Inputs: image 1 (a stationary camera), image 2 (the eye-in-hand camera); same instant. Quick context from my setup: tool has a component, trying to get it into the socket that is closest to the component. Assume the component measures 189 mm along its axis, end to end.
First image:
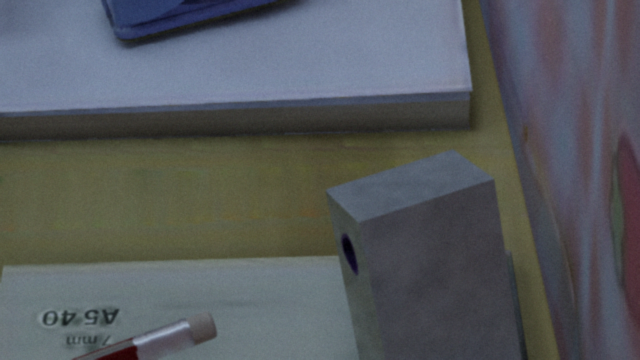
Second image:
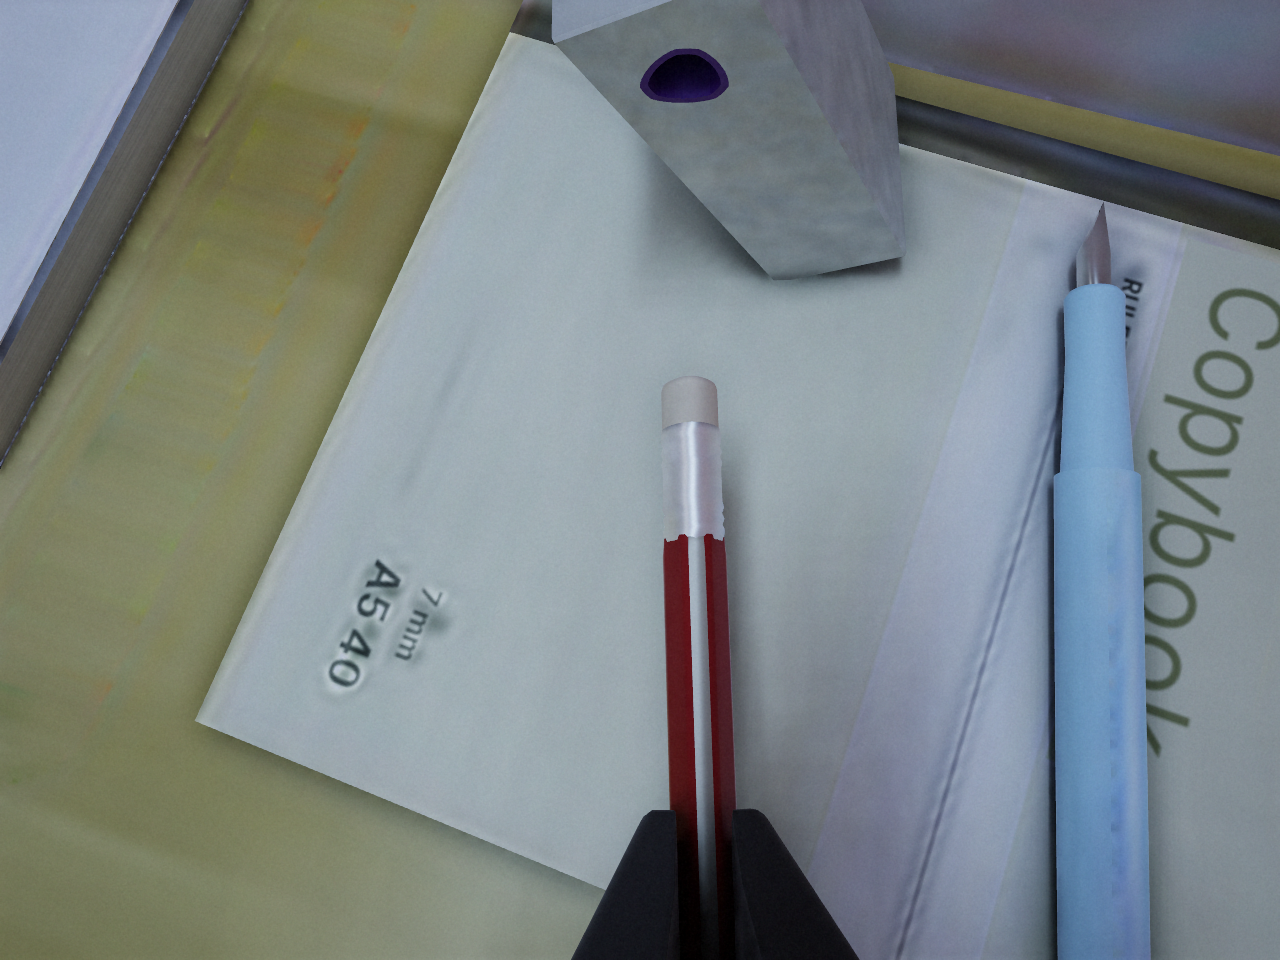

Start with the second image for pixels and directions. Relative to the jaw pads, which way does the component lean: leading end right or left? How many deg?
0°

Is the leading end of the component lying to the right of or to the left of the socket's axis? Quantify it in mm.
0.1 mm left

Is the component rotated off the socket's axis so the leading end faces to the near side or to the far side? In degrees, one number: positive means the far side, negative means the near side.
-1

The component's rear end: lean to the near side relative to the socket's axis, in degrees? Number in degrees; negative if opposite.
-1

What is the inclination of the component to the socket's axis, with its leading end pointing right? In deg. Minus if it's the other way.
-1

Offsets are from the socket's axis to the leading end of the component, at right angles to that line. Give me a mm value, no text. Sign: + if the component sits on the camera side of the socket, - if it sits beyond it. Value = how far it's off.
-8.9

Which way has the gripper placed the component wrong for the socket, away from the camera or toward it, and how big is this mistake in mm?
Away from the camera, 8.9 mm.

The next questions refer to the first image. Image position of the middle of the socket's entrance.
(349, 253)

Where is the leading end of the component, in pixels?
(213, 322)

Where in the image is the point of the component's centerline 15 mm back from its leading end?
(152, 344)

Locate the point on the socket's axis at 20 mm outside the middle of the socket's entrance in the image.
(270, 279)

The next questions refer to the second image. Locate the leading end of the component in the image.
(689, 382)

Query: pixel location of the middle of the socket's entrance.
(684, 78)

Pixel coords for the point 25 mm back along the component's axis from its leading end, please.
(696, 592)

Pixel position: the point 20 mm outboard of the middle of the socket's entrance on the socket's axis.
(687, 234)

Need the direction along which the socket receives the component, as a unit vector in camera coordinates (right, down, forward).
[-0.01, -0.98, 0.22]

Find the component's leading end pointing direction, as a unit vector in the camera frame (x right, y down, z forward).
[-0.02, -0.98, 0.20]

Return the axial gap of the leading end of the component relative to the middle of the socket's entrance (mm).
34.7

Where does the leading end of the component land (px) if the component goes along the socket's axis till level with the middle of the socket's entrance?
(684, 122)

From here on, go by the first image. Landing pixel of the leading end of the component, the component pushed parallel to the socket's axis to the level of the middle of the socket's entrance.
(350, 277)

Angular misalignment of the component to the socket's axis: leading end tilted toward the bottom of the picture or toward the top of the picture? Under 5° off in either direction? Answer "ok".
ok
